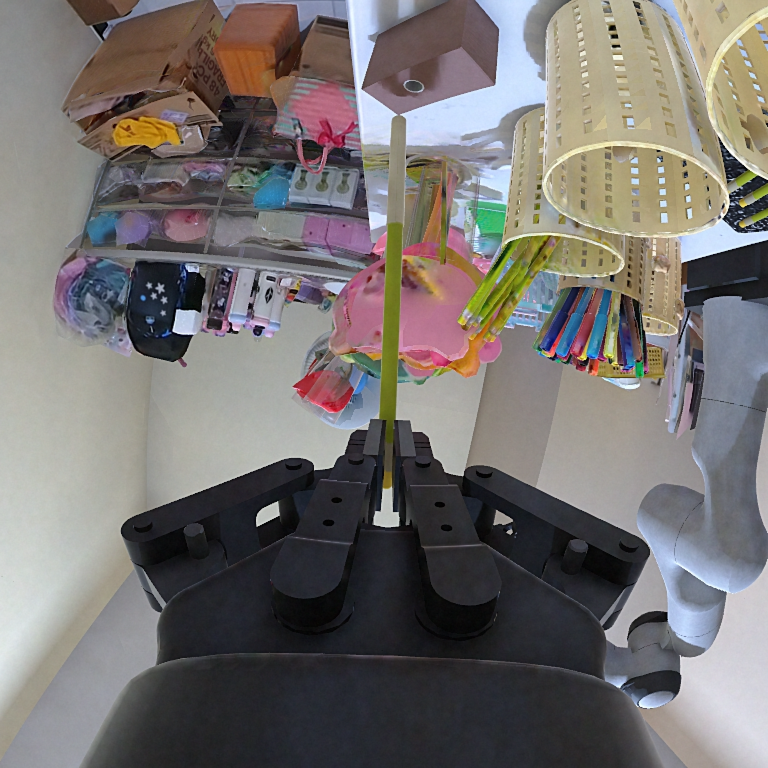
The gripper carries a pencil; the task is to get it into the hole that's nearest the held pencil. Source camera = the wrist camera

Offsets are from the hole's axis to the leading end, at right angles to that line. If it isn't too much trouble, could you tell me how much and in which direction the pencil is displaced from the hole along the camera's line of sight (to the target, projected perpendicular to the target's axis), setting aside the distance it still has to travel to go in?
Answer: 6.4 mm away from the camera
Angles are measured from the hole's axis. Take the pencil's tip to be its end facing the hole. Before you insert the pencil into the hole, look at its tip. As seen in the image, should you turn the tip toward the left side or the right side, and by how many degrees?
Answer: The right side, 7 degrees
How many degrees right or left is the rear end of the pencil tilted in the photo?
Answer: 7° right.
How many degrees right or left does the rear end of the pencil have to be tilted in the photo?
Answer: 7° left.
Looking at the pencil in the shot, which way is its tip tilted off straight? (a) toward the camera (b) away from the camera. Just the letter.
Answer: b
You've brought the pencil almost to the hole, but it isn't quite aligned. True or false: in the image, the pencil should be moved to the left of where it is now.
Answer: False
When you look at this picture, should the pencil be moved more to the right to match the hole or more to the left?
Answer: right
